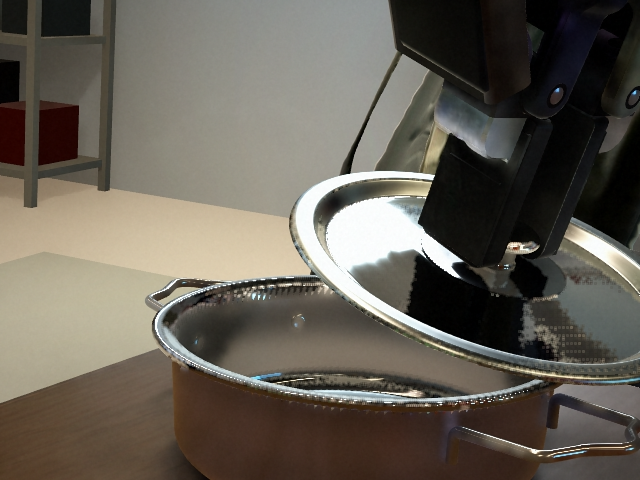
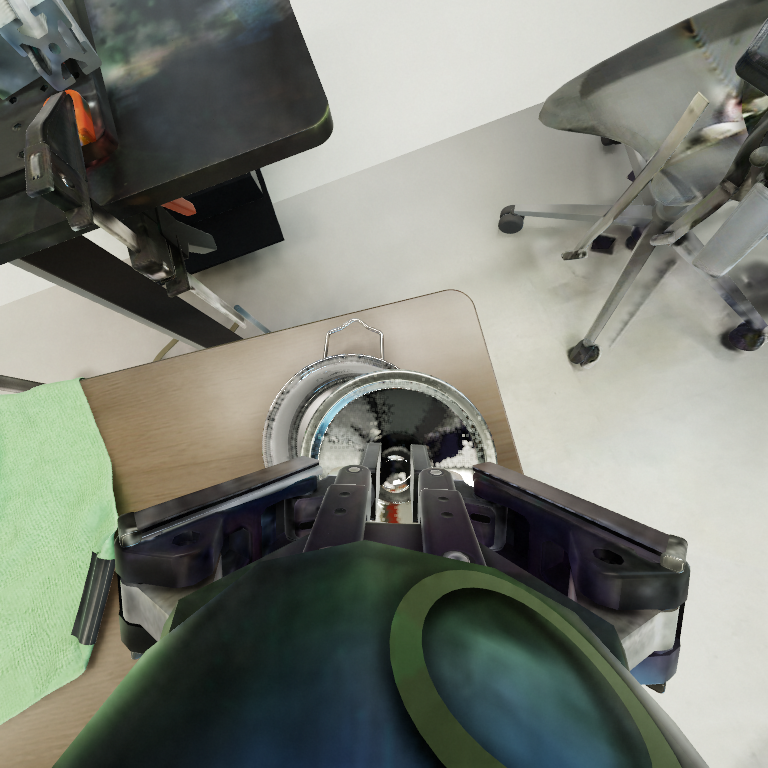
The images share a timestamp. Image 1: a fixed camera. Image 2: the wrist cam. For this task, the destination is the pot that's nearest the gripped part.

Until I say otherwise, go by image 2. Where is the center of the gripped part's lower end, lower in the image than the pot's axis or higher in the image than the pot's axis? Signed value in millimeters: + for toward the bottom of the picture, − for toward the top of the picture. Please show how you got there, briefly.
Leading end at [396, 466], pot at [348, 439]
Gap along the axis ≈ 12.6 mm
Pushed straight on, it lands at [397, 464]
Its miss has a component of 25.1 px toward the bottom of the picture
Scale that way ≈ 1.85 px/mm
Offset = 25.1 / 1.85 = 13.6 mm
=> 13.6

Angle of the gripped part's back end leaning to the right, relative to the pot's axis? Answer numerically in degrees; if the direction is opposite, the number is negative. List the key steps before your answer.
Leading end at [396, 466]
10 mm back along its center line: [395, 473]
If it were straight, that would be at [395, 467]
The difference has a component of 0.4 px to the left
At about 2.07 px/mm, that's 0.4 / 2.07 = 0.2 mm
Its back end leans asin(0.2 / 10) = 1° that way, so its leading end points to the right
=> -1

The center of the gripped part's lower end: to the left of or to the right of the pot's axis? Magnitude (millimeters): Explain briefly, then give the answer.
Leading end at [396, 466], pot at [348, 439]
Gap along the axis ≈ 12.6 mm
Pushed straight on, it lands at [397, 464]
Its miss has a component of 49.4 px to the right
Scale that way ≈ 1.8 px/mm
Offset = 49.4 / 1.8 = 27.4 mm
=> 27.4 mm right

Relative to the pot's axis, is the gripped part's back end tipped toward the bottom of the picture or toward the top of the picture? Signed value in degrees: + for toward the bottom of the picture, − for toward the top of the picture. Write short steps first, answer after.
Leading end at [396, 466]
10 mm back along its center line: [395, 473]
If it were straight, that would be at [395, 467]
The difference has a component of 5.9 px toward the bottom of the picture
At about 2.13 px/mm, that's 5.9 / 2.13 = 2.8 mm
Its back end leans asin(2.8 / 10) = 16° that way, so its leading end points toward the top of the picture
=> 16
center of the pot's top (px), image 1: [365, 329]
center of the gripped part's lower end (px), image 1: [488, 274]
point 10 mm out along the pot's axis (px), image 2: [344, 439]
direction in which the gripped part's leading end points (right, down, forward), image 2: [0.09, -0.10, 0.99]
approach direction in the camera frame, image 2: [0.08, 0.17, 0.98]
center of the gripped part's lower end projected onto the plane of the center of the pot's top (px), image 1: [483, 324]

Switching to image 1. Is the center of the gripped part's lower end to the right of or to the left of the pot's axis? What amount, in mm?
27.9 mm right
